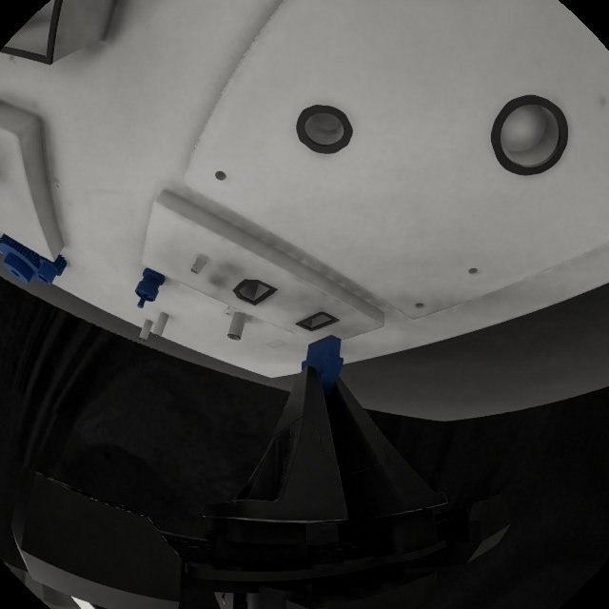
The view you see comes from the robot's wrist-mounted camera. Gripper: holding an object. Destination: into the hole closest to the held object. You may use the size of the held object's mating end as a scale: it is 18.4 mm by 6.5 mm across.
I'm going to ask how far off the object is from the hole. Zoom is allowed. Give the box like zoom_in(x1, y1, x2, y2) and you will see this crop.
zoom_in(260, 290, 370, 400)
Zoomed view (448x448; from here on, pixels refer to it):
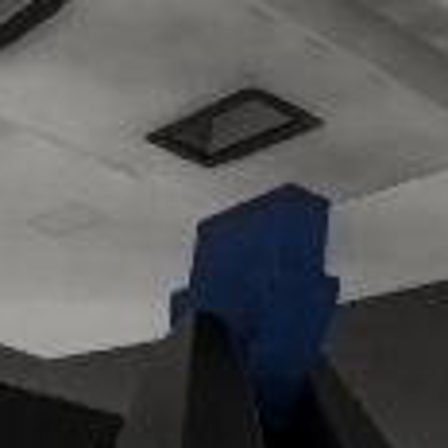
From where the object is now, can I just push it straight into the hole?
Not yet. Swing the object's back end 2.5° away from the camera, pivoting on its leading end. Shift the object 5.5 mm left. Then guide it straight in.
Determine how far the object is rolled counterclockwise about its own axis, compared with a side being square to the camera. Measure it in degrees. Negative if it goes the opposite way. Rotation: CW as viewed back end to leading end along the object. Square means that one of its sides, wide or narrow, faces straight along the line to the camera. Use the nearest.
-35.8
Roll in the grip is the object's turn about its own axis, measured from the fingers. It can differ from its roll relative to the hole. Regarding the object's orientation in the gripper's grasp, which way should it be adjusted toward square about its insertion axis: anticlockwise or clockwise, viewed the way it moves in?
Anticlockwise
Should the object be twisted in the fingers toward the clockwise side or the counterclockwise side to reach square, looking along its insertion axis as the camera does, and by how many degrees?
the counterclockwise side, 6.8 degrees
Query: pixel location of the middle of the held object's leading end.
(262, 211)
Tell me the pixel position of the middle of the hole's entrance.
(229, 131)
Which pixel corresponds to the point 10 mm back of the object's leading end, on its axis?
(252, 288)
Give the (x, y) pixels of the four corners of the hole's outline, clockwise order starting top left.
(162, 139), (255, 98), (302, 122), (207, 160)
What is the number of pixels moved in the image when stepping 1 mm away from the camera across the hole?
3.4
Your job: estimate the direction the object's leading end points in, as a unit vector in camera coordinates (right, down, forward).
[0.15, -0.85, 0.51]
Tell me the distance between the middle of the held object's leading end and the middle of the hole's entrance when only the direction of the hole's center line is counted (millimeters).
10.0
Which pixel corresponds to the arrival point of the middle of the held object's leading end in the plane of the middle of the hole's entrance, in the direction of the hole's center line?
(272, 138)
